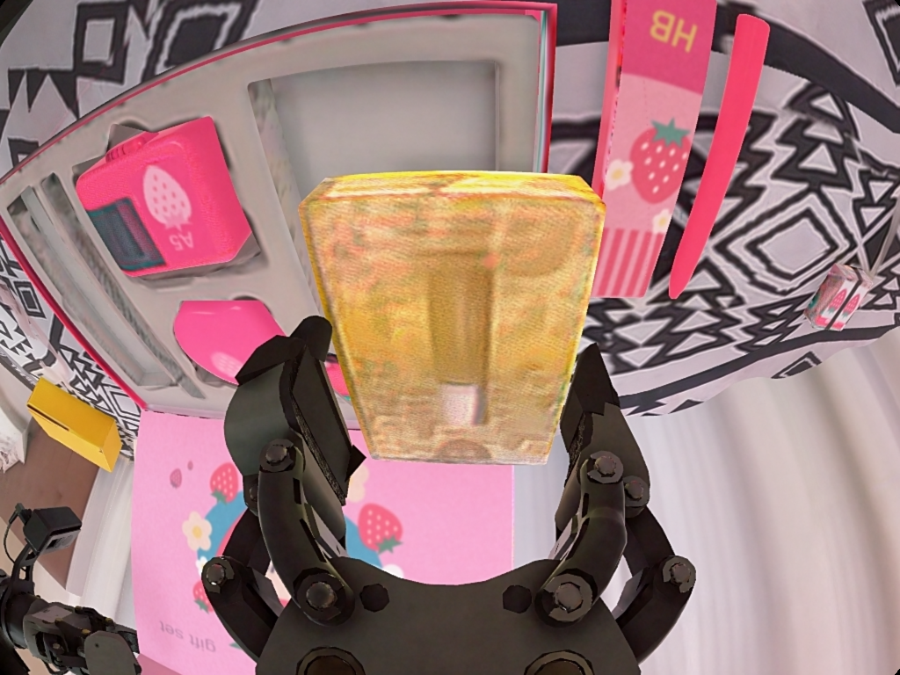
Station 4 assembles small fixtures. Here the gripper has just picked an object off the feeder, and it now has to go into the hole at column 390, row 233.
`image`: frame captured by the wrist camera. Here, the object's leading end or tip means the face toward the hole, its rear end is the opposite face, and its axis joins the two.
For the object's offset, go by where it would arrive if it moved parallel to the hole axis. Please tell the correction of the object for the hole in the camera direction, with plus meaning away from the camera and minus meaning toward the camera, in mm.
-22.8 mm
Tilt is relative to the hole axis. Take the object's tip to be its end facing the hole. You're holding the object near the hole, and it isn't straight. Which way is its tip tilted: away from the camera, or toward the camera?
away
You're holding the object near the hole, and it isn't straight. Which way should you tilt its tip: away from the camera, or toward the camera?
toward
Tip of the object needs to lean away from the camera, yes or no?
No
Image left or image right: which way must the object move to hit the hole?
Image left
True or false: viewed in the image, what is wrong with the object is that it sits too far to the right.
True
